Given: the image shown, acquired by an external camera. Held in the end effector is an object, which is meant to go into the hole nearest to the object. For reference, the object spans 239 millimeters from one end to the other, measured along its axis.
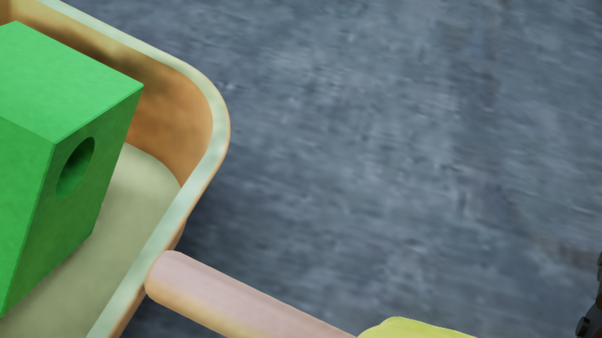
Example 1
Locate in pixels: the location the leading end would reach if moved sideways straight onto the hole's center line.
[180, 221]
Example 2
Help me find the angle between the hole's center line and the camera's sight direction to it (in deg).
73.4°
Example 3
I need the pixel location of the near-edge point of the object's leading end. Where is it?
[147, 267]
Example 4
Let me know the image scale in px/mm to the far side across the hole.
1.0
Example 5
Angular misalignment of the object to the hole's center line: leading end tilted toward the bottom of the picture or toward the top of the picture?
Down
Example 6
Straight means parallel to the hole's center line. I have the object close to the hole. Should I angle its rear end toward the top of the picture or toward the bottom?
Bottom
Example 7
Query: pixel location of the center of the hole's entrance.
[75, 168]
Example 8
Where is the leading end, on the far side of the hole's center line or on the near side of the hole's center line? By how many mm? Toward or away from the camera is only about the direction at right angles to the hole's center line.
Near side, 4.8 mm
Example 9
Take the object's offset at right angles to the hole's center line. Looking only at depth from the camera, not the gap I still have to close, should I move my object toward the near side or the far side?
Toward the far side.
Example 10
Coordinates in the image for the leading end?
[152, 269]
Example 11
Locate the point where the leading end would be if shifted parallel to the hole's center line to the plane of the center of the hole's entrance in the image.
[44, 214]
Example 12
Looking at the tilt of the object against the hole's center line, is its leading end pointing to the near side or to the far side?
Far side
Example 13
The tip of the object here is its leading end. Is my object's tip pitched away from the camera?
Yes.
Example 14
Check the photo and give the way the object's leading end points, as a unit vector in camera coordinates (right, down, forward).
[-0.91, -0.41, 0.10]
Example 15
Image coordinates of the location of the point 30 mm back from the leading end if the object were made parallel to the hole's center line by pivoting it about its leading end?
[248, 318]
